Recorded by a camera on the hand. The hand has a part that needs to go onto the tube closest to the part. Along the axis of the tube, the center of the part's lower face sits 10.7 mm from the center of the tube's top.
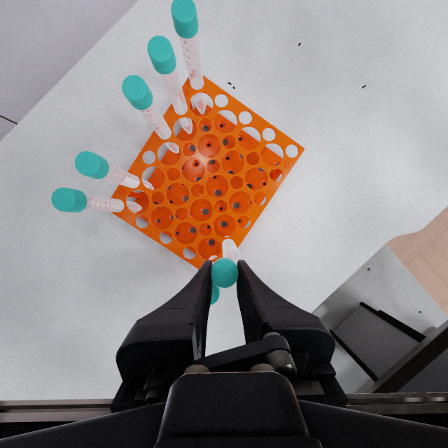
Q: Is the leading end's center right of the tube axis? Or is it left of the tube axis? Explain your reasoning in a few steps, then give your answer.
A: Leading end at (224, 270), tube at (232, 258)
Gap along the axis ≈ 10.7 mm
Pushed straight on, it lands at (224, 266)
Its miss has a component of 9.3 px left
Scale that way ≈ 1.14 px/mm
Offset = 9.3 / 1.14 = 8.2 mm
=> Left
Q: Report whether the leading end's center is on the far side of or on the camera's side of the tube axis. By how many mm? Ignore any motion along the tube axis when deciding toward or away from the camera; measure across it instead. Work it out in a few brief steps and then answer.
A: Leading end at (224, 270), tube at (232, 258)
Gap along the axis ≈ 10.7 mm
Pushed straight on, it lands at (224, 266)
Its miss has a component of 6.0 px away from the camera
Scale that way ≈ 1.13 px/mm
Offset = 6.0 / 1.13 = 5.3 mm
=> Far side, 5.3 mm
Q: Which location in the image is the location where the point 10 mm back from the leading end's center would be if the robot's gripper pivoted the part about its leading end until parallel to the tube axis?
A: (224, 275)
